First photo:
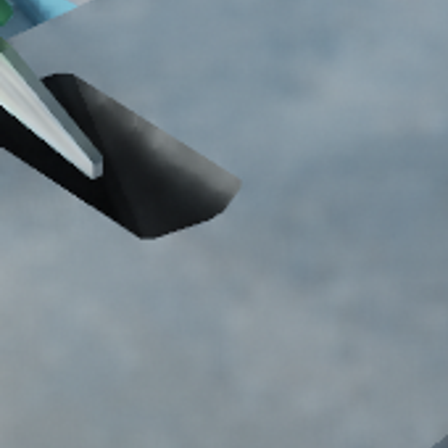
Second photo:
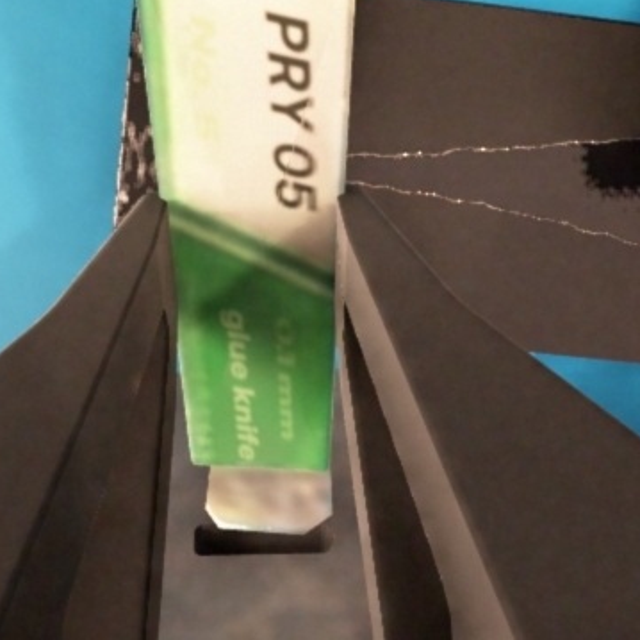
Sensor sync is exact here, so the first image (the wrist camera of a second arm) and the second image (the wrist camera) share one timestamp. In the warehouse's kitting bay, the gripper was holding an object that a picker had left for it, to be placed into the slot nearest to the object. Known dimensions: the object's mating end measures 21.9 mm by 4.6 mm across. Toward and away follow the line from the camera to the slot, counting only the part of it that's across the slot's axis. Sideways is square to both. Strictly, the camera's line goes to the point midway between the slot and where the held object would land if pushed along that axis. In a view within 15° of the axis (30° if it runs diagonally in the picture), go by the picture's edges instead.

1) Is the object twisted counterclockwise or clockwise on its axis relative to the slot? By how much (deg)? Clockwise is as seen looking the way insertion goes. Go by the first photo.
3° clockwise
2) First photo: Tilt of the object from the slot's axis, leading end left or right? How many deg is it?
9° right
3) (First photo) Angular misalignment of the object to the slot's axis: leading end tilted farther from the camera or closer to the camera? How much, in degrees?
2° farther
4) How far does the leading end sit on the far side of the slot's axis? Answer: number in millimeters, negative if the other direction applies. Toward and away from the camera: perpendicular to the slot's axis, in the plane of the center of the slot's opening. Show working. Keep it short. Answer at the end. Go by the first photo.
The first photo: leading end at [50, 139], slot at [108, 154]
The second photo: leading end at [265, 532], slot at [264, 538]
Let g be the gap along the axis, d the offset away from the first photo's camera, and s the offset to the right in the first photo
s ≈ -2.4 mm
In the first photo it looks 2.6 mm out along the axis: 0.76 g + 0.65 d + 0.01 s = 2.6
In the second photo it looks 0.2 mm across the axis (right is positive): -0.97 d + 0.26 s = 0.2
Solving: g = 4.2 mm, d = -0.8 mm
So: -0.8
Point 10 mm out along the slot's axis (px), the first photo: [68, 61]
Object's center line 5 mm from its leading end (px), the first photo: [14, 99]
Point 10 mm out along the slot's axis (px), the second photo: [263, 493]
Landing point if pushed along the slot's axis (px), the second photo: [265, 551]
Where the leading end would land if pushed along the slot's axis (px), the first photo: [67, 177]
